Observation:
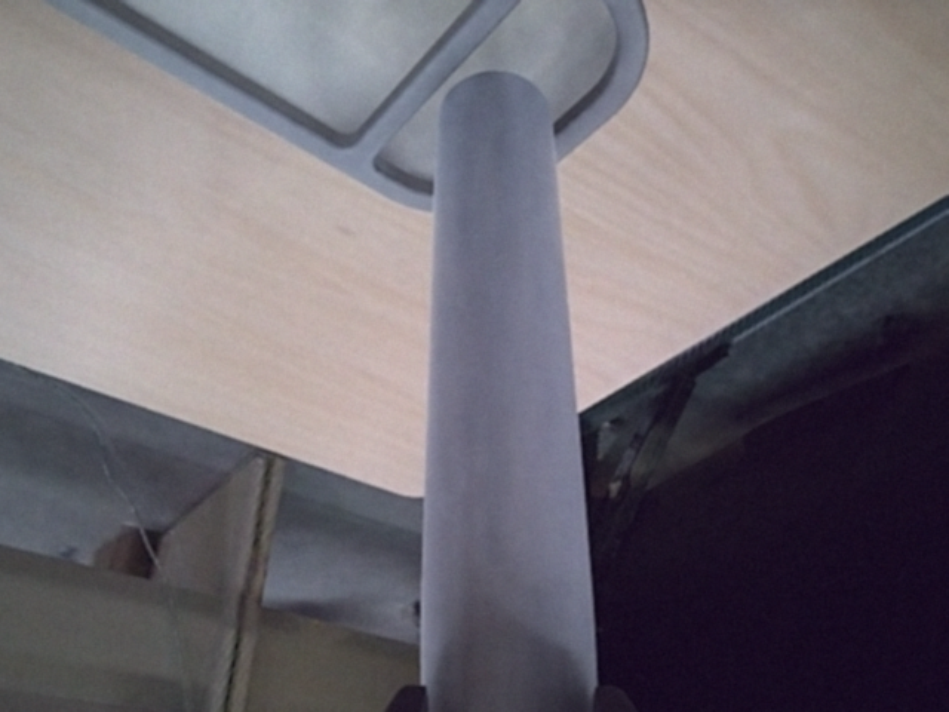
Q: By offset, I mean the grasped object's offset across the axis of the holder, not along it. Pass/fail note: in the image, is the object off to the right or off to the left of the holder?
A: Off to the left
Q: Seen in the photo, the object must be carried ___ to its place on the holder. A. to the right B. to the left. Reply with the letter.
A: A
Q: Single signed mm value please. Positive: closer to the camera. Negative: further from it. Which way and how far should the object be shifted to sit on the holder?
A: -2
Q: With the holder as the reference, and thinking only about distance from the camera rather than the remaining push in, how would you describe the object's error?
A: Closer to the camera than the target
